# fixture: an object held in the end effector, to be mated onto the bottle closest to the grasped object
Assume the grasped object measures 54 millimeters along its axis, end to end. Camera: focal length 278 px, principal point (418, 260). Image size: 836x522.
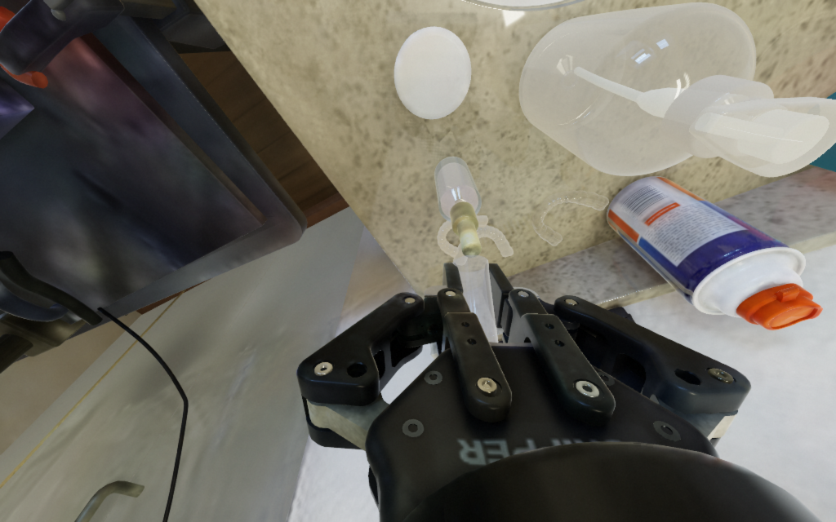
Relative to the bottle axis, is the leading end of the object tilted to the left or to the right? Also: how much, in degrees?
7.0° right
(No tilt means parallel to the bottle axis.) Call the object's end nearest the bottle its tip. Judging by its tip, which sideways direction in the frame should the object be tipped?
Left
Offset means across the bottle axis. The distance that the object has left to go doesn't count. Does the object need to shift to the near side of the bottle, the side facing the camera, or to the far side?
near
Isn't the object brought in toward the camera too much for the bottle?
No
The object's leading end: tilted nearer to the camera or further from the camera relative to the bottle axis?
Nearer
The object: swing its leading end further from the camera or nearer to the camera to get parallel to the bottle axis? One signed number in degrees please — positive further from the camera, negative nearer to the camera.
20.6
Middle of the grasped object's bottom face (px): (470, 263)
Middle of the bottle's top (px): (472, 250)
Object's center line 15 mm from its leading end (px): (472, 286)
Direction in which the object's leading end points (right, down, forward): [0.01, -0.87, 0.50]
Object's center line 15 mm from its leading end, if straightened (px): (474, 281)
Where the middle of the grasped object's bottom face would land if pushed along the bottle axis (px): (467, 254)
